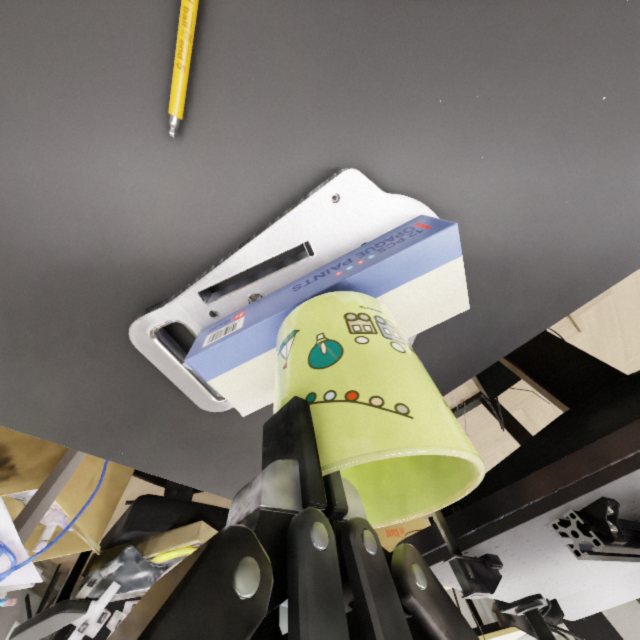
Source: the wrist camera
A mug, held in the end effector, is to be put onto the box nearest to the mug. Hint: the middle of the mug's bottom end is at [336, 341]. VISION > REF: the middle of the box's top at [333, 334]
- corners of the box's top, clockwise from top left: [180, 362], [458, 219], [471, 309], [241, 418]
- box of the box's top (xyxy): [180, 219, 471, 418]
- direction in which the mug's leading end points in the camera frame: [-0.12, -0.61, 0.79]
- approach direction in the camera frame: [-0.16, -0.49, 0.86]
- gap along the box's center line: 9 mm
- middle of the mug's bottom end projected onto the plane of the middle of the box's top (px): [333, 334]
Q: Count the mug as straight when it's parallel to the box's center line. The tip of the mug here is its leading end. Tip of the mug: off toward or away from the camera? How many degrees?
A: Toward, 7°
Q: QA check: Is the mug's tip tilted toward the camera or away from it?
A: The tip is tilted 7° toward the camera.
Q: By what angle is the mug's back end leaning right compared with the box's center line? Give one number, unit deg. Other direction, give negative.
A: -5
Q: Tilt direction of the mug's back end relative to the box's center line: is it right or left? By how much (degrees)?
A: left, 5°
